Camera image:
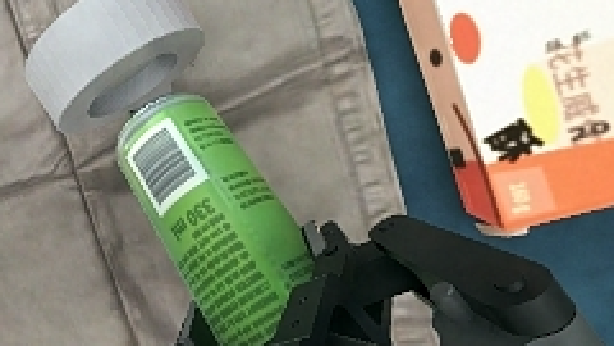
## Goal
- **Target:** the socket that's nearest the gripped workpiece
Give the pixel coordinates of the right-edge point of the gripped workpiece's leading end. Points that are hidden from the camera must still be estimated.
[195, 100]
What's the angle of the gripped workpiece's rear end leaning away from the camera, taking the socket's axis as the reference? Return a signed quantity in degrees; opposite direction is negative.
-23
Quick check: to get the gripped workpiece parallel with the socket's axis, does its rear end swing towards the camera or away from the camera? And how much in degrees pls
away, 23 deg
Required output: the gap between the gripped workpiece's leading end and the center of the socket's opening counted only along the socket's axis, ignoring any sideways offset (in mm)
26.3 mm
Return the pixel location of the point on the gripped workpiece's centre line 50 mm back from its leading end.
[205, 199]
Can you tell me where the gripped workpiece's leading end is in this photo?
[158, 125]
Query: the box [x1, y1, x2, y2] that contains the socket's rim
[87, 53, 177, 117]
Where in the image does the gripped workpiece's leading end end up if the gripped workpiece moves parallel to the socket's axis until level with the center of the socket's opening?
[131, 83]
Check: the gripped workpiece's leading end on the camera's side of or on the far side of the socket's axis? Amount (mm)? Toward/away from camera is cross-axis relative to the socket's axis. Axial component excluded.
Hard to tell from this view: probably between 19.0 mm to the camera's side and 3.0 mm to the far side. A closer look or another angle would help.
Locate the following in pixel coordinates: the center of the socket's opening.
[133, 87]
